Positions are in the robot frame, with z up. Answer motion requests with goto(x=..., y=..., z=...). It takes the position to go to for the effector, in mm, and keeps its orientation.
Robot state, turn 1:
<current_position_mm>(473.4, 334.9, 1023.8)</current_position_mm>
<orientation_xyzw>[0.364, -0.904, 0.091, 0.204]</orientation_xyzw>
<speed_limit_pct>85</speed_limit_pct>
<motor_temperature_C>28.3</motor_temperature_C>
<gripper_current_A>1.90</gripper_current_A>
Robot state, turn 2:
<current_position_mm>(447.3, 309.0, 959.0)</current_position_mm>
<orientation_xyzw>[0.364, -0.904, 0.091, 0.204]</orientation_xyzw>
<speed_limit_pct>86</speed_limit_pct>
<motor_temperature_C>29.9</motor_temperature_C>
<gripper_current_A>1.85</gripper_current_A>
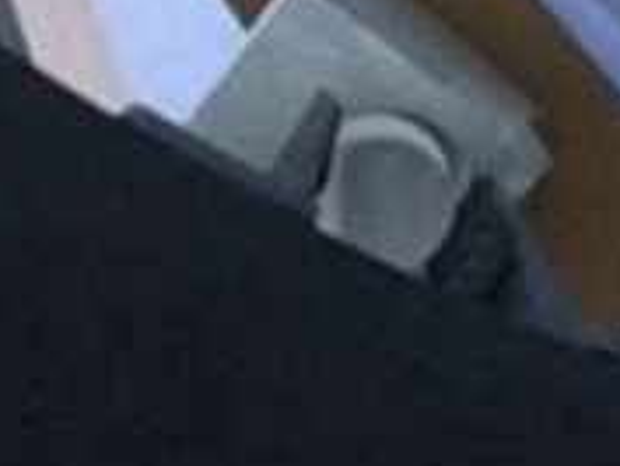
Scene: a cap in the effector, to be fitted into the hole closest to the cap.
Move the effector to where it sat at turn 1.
goto(x=473.4, y=334.9, z=1023.8)
